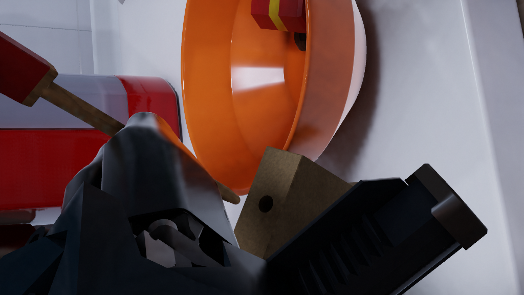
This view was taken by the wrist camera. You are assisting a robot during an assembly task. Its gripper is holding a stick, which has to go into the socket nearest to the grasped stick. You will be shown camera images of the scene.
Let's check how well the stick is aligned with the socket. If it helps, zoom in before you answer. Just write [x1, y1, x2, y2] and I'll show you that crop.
[200, 160, 300, 260]
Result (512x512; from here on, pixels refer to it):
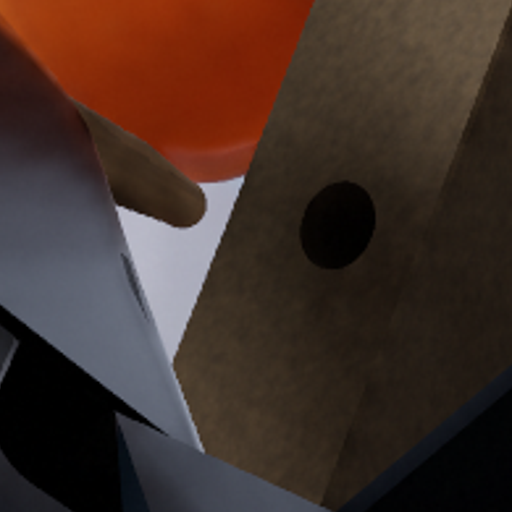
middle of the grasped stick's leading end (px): (196, 212)
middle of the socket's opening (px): (337, 225)
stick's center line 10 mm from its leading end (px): (115, 164)
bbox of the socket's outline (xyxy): [300, 181, 375, 269]
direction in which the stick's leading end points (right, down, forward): [0.54, 0.41, 0.73]
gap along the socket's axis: 17.1 mm
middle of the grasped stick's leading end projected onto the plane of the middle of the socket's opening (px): (329, 269)

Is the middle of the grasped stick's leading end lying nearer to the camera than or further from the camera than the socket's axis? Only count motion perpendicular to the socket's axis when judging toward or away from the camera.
nearer

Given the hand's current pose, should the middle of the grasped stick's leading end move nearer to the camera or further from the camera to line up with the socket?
further
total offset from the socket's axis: 3.5 mm
